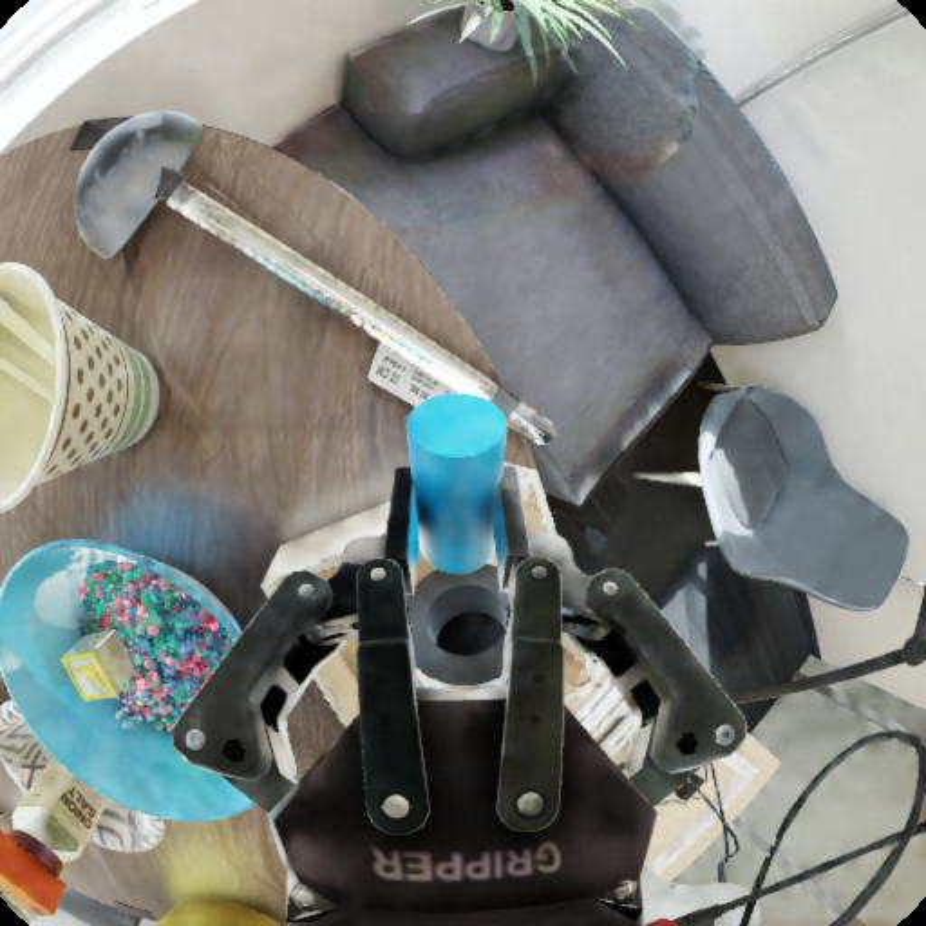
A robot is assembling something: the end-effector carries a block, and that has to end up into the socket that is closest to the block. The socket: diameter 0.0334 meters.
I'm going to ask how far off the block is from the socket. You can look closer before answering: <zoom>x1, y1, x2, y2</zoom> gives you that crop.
<zoom>250, 350, 610, 710</zoom>
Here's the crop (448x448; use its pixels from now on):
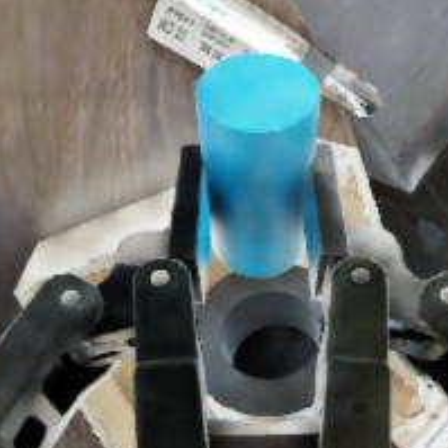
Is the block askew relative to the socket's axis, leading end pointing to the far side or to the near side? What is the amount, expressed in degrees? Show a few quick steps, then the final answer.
If it were straight, the block would be seen about 37° from end-on
It's seen about 36° from end-on
Its tail end leans 37 - 36 = 1° to the near side, so its leading end points to the far side
So: 1° to the far side
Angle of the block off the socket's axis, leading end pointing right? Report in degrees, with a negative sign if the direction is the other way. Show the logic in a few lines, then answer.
Leading end at (259, 239)
50 mm back along its center line: (258, 118)
If it were straight, that would be at (234, 117)
The difference has a component of 22.6 px right
At about 4.09 px/mm, that's 22.6 / 4.09 = 5.5 mm
Its tail end leans asin(5.5 / 50) = 6° that way, so its leading end points left
So: -6
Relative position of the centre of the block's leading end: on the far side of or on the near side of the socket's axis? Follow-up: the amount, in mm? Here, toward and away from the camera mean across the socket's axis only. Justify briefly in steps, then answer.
Leading end at (259, 239), socket at (269, 333)
Gap along the axis ≈ 29.5 mm
Pushed straight in, it lands at (269, 287)
Its miss has a component of 44.7 px to the far side
Scale that way ≈ 2.5 px/mm
Offset = 44.7 / 2.5 = 17.9 mm
So: 17.9 mm to the far side
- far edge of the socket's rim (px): (260, 292)
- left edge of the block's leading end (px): (212, 245)
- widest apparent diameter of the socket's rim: 100 px
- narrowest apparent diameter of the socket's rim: 87 px
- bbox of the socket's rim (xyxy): [220, 291, 319, 379]
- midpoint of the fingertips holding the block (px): (258, 166)
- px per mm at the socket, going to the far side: 2.6
